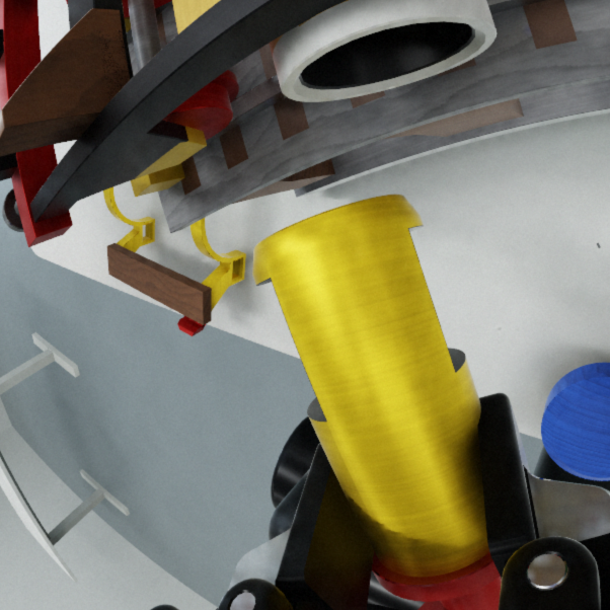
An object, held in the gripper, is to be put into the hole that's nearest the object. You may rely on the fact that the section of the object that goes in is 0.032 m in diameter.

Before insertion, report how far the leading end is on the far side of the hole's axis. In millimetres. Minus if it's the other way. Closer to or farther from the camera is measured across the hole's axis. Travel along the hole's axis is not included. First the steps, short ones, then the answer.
Leading end at (328, 221), hole at (388, 62)
Gap along the axis ≈ 26.3 mm
Pushed straight in, it lands at (288, 88)
Its miss has a component of 4.4 px towards the camera
Scale that way ≈ 1.5 px/mm
Offset = 4.4 / 1.5 = 2.9 mm
=> -2.9
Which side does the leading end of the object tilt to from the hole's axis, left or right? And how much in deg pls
Left, 1°
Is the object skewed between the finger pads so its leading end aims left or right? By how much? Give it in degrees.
0°
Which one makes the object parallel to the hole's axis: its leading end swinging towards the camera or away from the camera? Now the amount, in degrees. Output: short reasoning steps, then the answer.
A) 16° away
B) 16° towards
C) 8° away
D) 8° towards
If it were straight, the object would be seen about 91° from end-on
It's seen about 83° from end-on
Its tail end leans 91 - 83 = 8° towards the camera, so its leading end points away from the camera
=> D
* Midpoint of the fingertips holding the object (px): (423, 446)
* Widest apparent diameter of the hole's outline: 189 px
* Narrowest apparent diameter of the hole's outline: 52 px
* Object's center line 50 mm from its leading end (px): (416, 462)
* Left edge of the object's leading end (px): (254, 250)
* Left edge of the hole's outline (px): (297, 89)
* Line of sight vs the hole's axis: 73°
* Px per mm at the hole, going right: 5.4
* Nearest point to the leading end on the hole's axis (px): (426, 190)
